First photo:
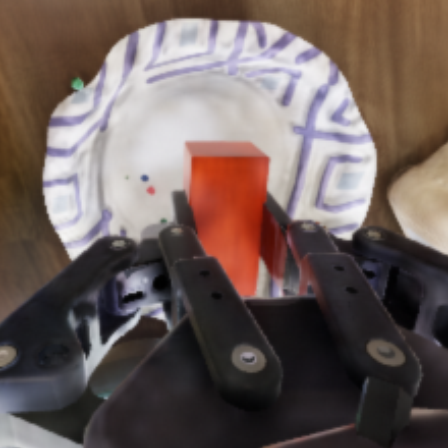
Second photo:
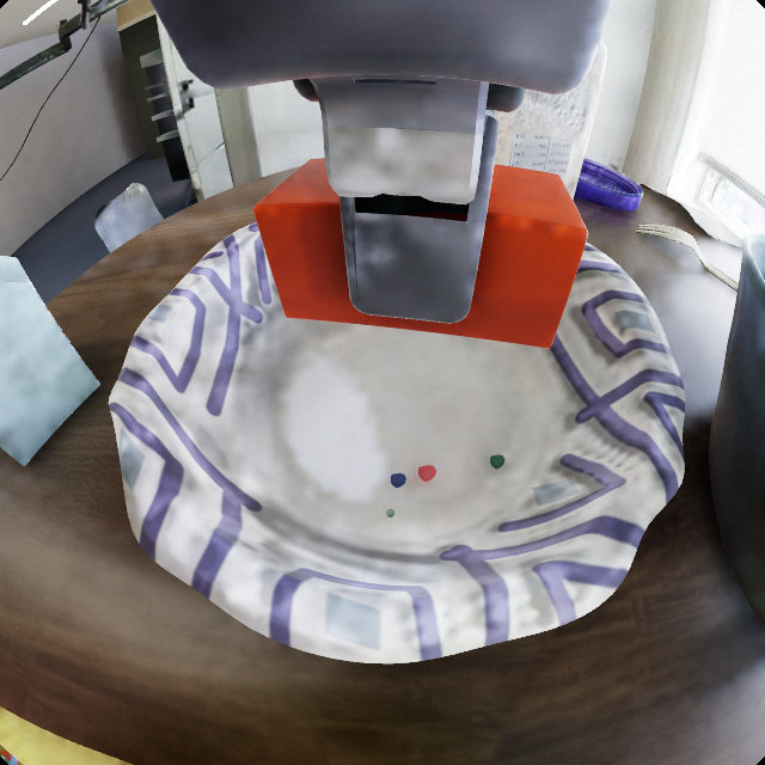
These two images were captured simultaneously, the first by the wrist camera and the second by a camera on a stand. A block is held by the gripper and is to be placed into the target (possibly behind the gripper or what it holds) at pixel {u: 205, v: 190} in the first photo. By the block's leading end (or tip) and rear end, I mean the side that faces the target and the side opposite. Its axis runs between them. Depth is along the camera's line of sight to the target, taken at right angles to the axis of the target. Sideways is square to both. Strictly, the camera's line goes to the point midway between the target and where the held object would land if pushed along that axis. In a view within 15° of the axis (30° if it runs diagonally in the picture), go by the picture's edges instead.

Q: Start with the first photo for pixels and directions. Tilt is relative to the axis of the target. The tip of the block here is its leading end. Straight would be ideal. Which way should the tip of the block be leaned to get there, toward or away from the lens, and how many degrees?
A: Toward the lens, 3°

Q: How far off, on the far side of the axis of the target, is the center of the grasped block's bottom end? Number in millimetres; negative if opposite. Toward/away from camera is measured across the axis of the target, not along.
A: 6

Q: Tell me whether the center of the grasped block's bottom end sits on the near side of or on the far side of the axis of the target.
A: far side

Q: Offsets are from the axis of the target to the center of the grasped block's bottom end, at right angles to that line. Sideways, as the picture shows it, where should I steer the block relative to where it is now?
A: Further left

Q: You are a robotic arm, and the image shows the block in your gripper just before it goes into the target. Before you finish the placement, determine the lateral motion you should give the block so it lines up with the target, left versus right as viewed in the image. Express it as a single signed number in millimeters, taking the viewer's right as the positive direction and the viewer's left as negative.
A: -1 mm
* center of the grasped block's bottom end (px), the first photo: [213, 204]
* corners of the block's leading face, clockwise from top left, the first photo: [184, 140], [251, 140], [240, 262], [179, 263]
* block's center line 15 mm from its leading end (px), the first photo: [220, 217]
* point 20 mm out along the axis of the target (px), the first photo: [213, 208]
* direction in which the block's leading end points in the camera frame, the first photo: [-0.05, -0.31, 0.95]
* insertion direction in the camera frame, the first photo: [-0.06, -0.36, 0.93]
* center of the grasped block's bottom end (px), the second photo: [422, 290]
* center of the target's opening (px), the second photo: [399, 313]
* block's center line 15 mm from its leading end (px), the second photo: [423, 235]
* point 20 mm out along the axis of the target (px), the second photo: [402, 241]
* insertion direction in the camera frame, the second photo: [0.01, 0.63, 0.78]
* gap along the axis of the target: 5 mm
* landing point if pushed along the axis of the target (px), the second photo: [421, 308]
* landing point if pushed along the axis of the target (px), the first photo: [211, 200]

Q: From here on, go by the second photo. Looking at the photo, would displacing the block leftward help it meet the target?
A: Yes

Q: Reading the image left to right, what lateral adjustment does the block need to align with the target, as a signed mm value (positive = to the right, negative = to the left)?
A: -5 mm
